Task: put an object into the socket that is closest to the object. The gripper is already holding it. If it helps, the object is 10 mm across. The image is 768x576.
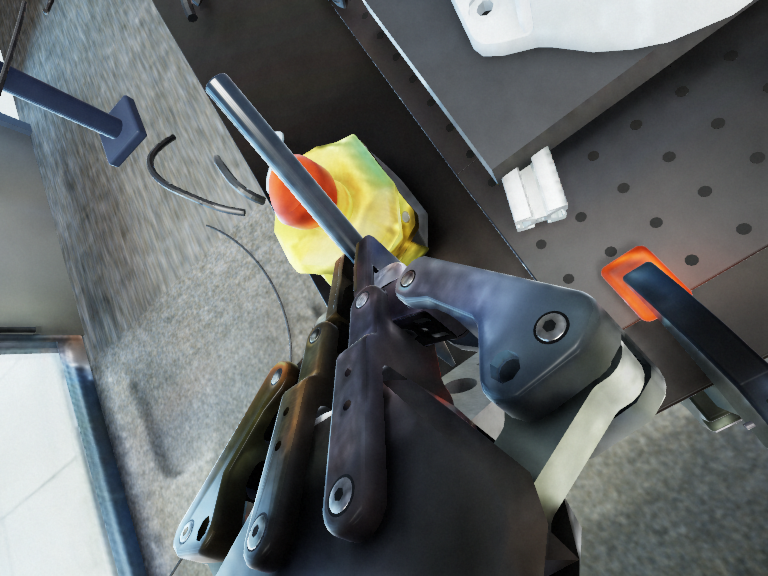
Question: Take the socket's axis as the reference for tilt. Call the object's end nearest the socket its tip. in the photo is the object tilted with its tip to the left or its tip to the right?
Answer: right
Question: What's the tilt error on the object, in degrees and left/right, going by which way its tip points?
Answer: 23° right
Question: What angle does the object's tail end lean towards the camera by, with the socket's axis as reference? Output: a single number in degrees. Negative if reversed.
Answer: 7
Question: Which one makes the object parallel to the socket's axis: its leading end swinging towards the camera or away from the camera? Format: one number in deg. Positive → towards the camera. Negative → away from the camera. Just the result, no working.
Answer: 7
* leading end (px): [453, 365]
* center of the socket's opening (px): [459, 385]
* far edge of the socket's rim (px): [457, 379]
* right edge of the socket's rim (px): [477, 381]
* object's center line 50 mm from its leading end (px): [378, 275]
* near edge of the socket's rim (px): [461, 392]
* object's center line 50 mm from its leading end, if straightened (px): [423, 251]
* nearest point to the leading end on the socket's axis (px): [453, 365]
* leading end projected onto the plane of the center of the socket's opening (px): [459, 385]
